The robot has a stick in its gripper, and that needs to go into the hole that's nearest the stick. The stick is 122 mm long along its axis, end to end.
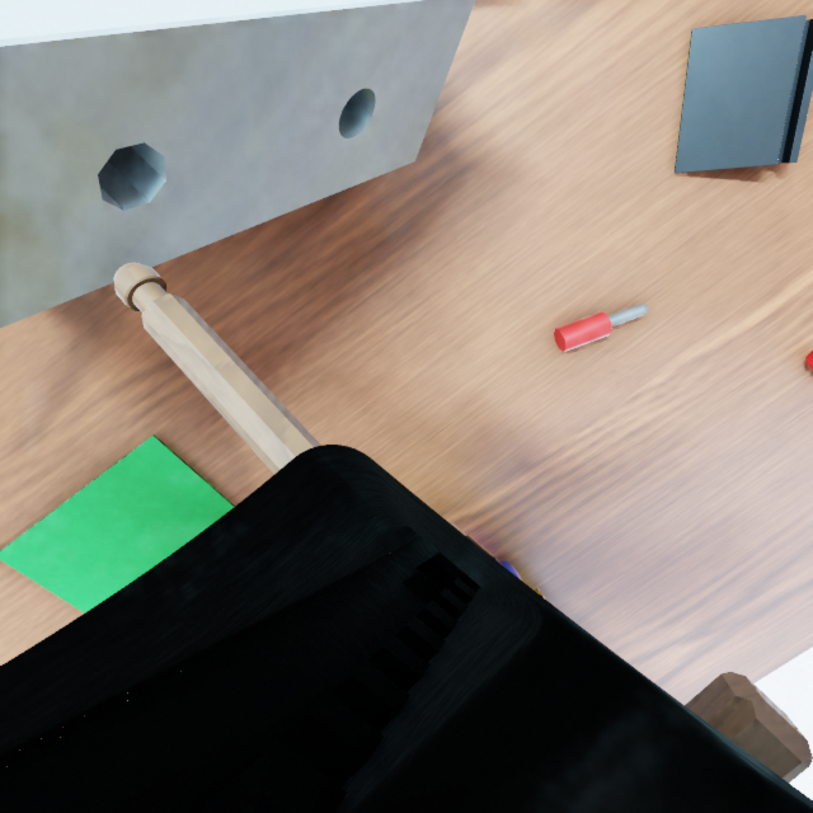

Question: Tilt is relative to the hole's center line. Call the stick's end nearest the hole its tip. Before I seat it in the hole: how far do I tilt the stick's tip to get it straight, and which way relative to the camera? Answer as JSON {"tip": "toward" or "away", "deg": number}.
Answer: {"tip": "toward", "deg": 5.8}
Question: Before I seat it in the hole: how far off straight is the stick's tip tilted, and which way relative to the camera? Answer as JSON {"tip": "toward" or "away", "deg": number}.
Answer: {"tip": "away", "deg": 5.8}
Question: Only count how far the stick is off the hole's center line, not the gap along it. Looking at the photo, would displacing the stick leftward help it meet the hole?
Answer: No
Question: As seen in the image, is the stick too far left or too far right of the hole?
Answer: Too far left
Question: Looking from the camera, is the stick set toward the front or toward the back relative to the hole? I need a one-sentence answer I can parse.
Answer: It is set toward the front.
